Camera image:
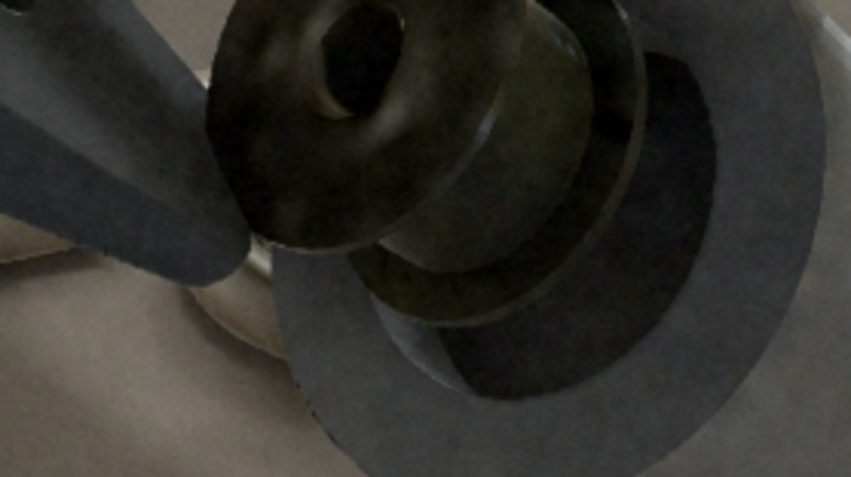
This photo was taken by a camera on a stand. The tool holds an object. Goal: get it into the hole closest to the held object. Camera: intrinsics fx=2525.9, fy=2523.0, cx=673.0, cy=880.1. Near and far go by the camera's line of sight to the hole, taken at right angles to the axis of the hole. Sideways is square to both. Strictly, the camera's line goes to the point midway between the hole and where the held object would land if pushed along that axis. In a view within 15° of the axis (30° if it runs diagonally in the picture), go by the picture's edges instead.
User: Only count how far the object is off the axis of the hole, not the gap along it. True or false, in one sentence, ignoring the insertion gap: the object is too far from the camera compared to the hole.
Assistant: True, it is too far from the camera.

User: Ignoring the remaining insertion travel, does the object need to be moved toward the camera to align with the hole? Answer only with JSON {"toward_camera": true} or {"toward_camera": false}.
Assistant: {"toward_camera": true}

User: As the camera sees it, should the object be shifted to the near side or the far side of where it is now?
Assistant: the near side

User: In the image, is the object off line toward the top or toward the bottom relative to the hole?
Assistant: Toward the top

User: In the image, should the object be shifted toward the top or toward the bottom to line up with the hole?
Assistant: Toward the bottom

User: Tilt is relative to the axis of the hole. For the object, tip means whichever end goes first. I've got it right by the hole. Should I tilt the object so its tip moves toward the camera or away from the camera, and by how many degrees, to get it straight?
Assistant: Tip away from the camera, 8°
